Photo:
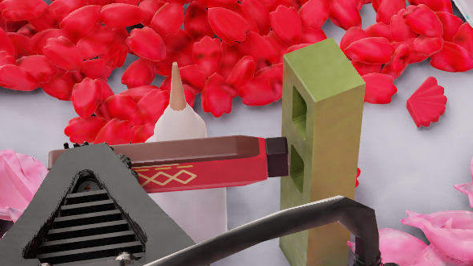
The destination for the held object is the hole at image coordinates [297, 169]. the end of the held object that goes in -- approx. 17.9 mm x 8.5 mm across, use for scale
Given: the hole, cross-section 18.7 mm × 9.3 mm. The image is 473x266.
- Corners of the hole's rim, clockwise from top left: [291, 142], [304, 162], [302, 196], [290, 176]
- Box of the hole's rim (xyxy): [290, 142, 304, 196]
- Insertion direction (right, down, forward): [0.90, -0.34, 0.26]
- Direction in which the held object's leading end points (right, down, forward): [1.00, -0.08, -0.01]
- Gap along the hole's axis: 4.9 mm
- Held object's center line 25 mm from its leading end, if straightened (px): [218, 183]
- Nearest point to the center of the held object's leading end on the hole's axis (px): [283, 174]
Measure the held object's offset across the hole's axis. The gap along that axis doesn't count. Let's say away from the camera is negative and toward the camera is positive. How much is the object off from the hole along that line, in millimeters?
+12.0 mm
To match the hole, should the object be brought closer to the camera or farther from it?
Farther
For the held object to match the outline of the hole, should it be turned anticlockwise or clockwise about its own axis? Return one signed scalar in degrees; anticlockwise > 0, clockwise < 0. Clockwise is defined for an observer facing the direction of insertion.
2
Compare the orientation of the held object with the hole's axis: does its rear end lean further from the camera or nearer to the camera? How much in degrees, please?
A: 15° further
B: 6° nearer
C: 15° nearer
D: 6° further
A
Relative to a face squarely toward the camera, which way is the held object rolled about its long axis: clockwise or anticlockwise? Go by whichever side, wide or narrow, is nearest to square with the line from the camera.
Anticlockwise
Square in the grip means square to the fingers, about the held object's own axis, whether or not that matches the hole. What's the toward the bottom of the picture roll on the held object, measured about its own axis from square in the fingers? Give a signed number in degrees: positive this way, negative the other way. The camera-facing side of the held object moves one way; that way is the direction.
9
